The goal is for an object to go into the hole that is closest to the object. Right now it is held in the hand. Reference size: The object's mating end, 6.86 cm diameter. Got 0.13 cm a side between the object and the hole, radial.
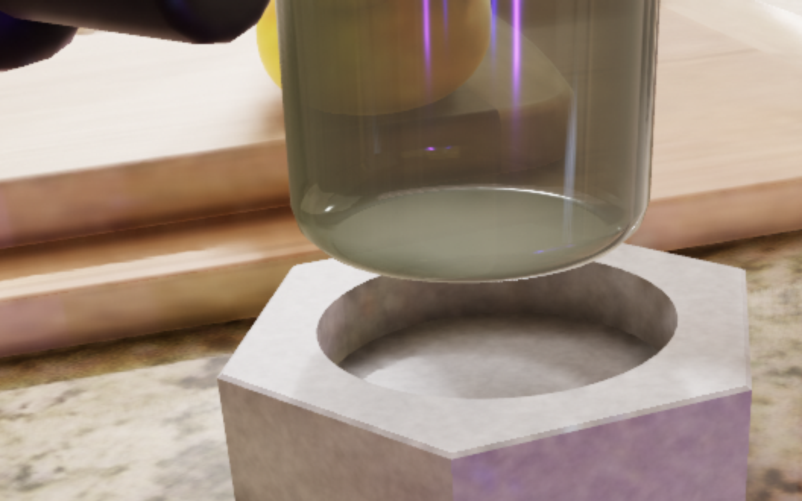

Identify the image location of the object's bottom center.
(470, 232)

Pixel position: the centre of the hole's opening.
(495, 318)

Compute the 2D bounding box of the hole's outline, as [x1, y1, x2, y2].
[316, 253, 677, 398]

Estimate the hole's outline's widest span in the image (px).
361 px

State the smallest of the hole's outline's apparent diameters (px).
144 px

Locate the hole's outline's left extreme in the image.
(316, 326)

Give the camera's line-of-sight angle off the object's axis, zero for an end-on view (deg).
71 deg

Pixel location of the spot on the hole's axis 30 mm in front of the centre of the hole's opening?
(489, 170)

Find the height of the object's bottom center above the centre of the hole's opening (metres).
0.0169 m

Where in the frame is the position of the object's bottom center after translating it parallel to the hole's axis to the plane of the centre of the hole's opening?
(473, 312)

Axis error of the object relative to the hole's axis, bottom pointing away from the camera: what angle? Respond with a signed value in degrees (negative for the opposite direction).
-1

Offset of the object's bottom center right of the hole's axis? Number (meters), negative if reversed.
-0.0043

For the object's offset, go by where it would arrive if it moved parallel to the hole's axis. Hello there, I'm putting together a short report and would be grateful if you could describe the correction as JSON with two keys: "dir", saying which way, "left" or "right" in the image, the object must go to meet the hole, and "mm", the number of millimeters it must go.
{"dir": "right", "mm": 4.3}

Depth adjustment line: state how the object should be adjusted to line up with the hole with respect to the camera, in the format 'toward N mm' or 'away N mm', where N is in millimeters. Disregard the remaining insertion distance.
toward 3.5 mm

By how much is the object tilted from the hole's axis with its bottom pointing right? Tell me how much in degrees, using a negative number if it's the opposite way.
-2
